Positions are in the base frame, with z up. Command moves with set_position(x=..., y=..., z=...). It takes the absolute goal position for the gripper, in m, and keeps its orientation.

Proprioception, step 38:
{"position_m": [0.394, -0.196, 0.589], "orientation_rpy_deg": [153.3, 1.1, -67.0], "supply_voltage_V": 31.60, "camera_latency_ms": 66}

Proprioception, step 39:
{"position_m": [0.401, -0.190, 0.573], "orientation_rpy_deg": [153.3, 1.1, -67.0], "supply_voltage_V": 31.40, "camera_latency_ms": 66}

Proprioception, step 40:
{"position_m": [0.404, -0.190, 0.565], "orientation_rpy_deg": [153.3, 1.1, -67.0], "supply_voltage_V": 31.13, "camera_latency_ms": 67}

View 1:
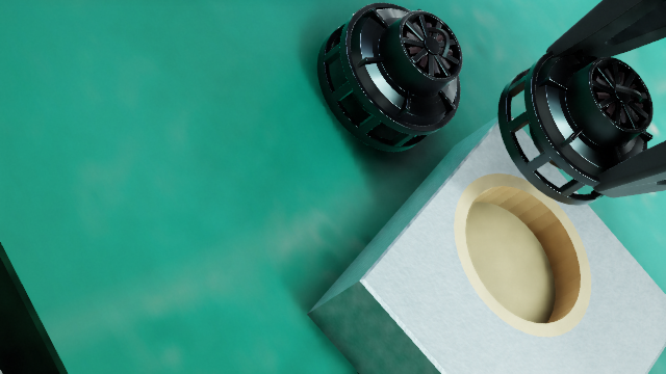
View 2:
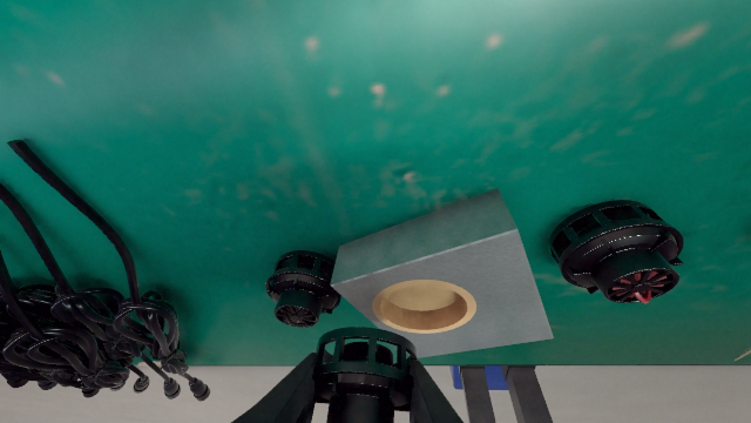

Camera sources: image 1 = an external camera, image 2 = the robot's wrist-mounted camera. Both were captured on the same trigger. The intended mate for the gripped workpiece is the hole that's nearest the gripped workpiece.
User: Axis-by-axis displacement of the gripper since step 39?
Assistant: [0.003, 0.000, -0.008]
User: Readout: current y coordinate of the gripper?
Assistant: -0.190
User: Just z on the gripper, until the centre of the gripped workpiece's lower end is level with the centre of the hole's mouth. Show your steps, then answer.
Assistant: Now at [0.404, -0.190, 0.565]
Move by [0.000, 0.000, -0.021]
x: 0.404 + 0.000 = 0.404
y: -0.190 + 0.000 = -0.190
z: 0.565 - 0.021 = 0.544
=> set_position(x=0.404, y=-0.190, z=0.544)
